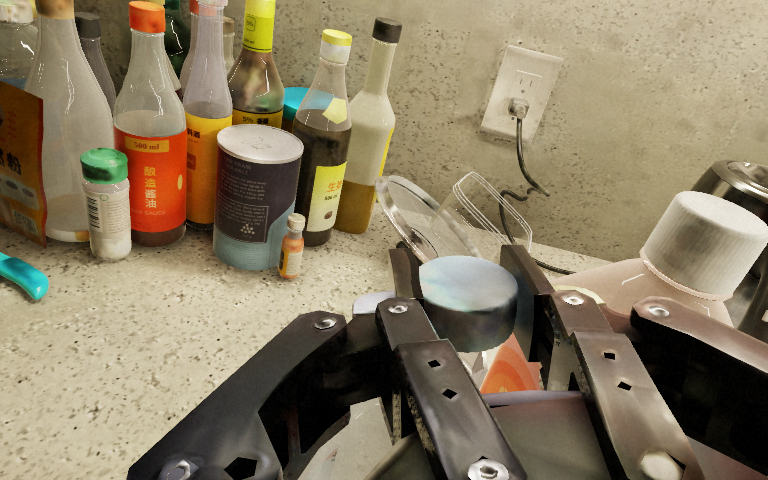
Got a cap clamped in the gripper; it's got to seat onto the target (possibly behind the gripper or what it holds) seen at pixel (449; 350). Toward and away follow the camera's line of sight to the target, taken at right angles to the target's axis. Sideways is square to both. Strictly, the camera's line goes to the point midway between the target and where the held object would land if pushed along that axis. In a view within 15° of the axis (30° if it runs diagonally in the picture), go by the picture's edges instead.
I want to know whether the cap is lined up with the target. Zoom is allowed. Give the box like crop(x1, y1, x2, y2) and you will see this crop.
crop(380, 220, 580, 420)
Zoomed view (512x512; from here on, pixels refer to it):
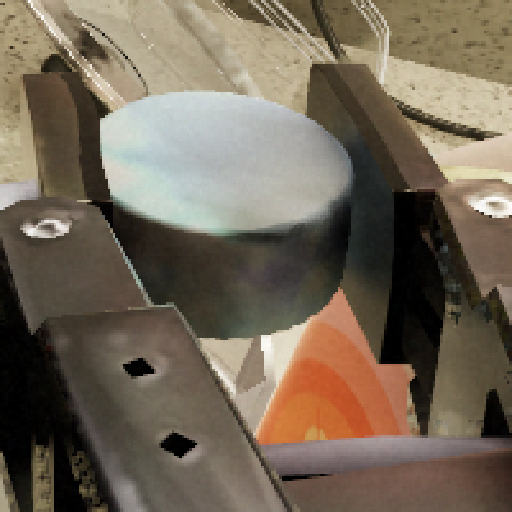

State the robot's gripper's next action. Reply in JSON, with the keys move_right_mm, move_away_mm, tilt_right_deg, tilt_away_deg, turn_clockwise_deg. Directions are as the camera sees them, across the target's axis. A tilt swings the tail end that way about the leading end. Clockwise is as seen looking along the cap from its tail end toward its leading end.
{"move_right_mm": 0.3, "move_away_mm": -0.3, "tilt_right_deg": 13, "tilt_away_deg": 0, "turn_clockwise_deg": 0}

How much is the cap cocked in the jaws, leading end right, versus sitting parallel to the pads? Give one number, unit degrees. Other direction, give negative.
0
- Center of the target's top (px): (178, 334)
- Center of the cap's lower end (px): (207, 254)
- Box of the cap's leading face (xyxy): [74, 180, 342, 342]
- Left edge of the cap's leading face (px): (80, 226)
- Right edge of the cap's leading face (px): (341, 283)
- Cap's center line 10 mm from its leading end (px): (213, 185)
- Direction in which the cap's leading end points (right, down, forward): [0.00, 0.88, 0.47]
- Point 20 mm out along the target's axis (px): (225, 215)
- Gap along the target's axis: 13.4 mm
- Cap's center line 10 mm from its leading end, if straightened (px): (231, 191)
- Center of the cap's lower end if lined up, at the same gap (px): (209, 256)
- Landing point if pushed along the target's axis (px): (176, 331)
